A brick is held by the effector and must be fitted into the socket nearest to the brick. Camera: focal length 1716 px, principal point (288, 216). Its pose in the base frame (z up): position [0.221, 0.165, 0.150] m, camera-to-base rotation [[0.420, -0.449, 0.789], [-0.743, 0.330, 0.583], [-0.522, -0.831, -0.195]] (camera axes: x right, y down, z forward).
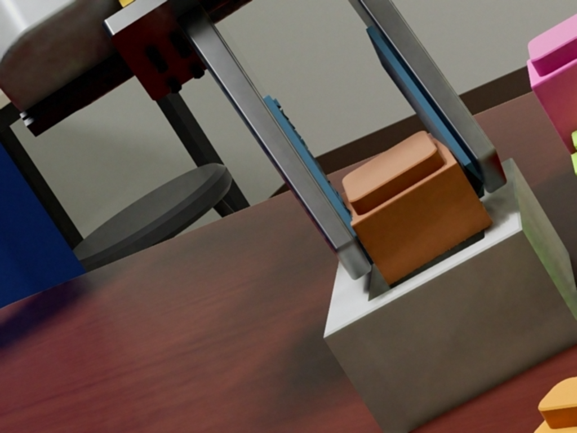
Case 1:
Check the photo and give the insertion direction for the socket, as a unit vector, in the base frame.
[0.00, 0.00, -1.00]
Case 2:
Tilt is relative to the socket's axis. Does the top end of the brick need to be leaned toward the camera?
No
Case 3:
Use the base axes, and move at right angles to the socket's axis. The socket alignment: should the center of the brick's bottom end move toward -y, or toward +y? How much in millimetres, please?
2.6 mm +y
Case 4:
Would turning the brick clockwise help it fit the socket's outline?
Yes.
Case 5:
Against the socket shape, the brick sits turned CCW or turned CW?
CCW
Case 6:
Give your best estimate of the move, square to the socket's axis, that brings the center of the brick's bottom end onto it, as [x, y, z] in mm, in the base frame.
[-1.5, 2.6, 0.0]
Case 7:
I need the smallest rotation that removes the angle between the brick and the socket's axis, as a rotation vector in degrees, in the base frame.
[-2, 3, 0]
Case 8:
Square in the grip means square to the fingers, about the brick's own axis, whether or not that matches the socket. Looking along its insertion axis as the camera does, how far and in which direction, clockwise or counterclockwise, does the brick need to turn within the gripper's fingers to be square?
It needs to turn 5° counterclockwise in the fingers.
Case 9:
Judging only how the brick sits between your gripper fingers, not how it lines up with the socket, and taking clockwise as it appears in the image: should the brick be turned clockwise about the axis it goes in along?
No
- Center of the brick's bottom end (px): (432, 237)
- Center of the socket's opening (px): (426, 250)
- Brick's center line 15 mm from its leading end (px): (404, 192)
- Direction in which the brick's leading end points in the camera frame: [0.52, 0.82, 0.26]
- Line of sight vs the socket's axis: 75°
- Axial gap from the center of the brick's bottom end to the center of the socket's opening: 2.1 mm
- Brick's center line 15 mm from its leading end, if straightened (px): (403, 191)
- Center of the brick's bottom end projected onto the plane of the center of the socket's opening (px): (436, 244)
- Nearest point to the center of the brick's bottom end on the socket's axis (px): (422, 243)
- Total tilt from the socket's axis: 4°
